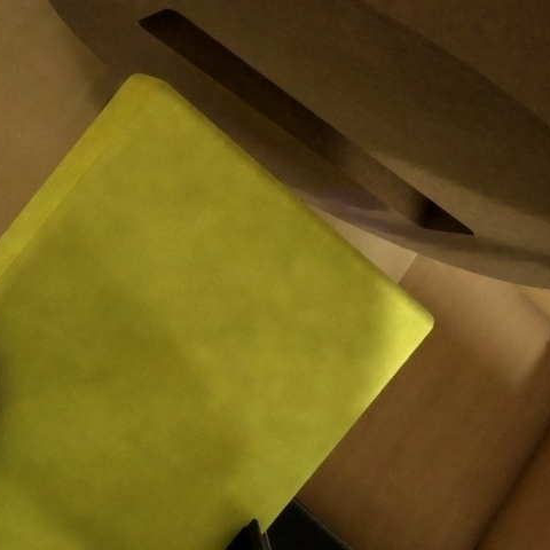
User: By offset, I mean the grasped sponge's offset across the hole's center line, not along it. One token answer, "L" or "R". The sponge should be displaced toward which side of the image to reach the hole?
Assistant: L

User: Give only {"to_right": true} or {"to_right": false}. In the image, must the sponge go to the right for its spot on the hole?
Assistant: {"to_right": false}

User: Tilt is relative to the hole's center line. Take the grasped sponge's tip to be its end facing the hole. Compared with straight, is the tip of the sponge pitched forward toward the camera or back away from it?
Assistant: The tip is pitched forward toward the camera.

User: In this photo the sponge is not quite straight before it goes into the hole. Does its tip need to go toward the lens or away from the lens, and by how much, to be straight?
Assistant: Away from the lens, 7°

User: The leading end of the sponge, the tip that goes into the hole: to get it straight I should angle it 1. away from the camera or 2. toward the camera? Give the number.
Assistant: 1

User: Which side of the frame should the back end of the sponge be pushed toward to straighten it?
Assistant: Right

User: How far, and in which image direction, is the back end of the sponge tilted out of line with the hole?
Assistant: 10° to the left

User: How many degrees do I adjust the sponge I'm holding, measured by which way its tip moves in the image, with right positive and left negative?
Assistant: -10°
